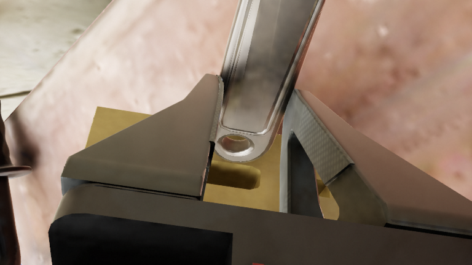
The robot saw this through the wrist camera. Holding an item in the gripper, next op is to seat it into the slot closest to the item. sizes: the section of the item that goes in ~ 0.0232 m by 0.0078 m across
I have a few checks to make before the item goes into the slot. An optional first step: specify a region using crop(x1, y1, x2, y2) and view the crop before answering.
crop(90, 0, 320, 230)
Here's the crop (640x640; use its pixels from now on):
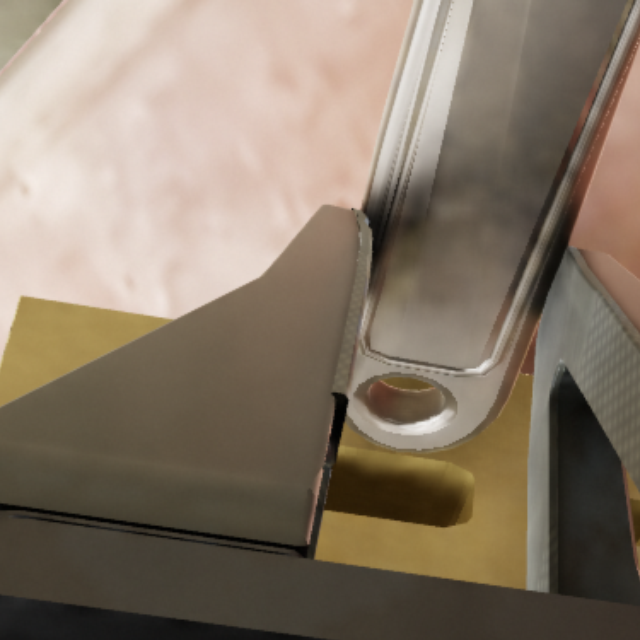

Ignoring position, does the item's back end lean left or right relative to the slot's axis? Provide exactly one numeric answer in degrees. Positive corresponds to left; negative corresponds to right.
0

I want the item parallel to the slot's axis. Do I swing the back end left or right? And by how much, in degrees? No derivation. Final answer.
0°

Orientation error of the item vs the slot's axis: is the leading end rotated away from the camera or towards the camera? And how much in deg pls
Towards, 7°

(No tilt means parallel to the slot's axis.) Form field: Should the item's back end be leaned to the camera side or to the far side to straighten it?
The back end should be leaned 7° to the camera side.

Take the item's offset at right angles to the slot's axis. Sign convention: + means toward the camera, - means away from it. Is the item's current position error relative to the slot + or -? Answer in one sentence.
The error is -.

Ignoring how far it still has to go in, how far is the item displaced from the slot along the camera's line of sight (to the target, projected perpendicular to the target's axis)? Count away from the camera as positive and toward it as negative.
+2.3 mm

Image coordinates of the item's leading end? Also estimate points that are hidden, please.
(399, 436)

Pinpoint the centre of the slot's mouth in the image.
(384, 485)

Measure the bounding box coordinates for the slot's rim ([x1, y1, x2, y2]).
[292, 444, 475, 527]

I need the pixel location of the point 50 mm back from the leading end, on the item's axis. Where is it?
(481, 177)

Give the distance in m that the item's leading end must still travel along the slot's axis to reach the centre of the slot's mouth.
0.0112 m

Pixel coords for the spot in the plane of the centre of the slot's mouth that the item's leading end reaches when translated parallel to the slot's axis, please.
(388, 470)

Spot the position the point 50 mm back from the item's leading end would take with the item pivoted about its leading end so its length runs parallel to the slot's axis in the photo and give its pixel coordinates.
(464, 221)

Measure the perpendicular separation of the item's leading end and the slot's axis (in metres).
0.0023 m
